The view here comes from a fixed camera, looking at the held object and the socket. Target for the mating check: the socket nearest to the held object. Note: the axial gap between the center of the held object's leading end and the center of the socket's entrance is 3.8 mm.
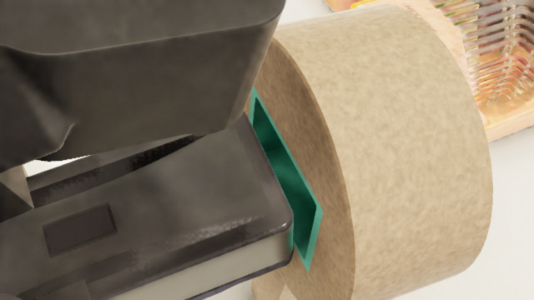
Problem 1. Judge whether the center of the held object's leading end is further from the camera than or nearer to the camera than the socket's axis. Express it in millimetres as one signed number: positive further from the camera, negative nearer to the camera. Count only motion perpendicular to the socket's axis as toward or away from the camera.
-1

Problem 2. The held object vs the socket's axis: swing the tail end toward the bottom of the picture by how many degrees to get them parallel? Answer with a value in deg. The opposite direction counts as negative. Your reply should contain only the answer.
-5

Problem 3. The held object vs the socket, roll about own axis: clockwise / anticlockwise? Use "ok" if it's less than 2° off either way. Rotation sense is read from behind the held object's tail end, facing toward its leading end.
clockwise

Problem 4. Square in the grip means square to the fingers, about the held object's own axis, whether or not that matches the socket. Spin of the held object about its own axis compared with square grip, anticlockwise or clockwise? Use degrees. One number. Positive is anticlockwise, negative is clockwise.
4

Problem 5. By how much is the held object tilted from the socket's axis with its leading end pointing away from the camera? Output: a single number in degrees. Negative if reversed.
-8

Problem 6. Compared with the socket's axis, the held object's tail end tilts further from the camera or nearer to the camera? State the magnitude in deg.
8° further
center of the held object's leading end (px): (270, 181)
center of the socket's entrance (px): (279, 177)
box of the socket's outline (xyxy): [249, 94, 318, 260]
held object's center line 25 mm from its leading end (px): (200, 207)
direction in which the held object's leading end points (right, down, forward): [0.93, -0.34, 0.17]
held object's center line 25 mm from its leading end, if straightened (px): (199, 201)
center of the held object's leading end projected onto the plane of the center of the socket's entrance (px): (281, 178)
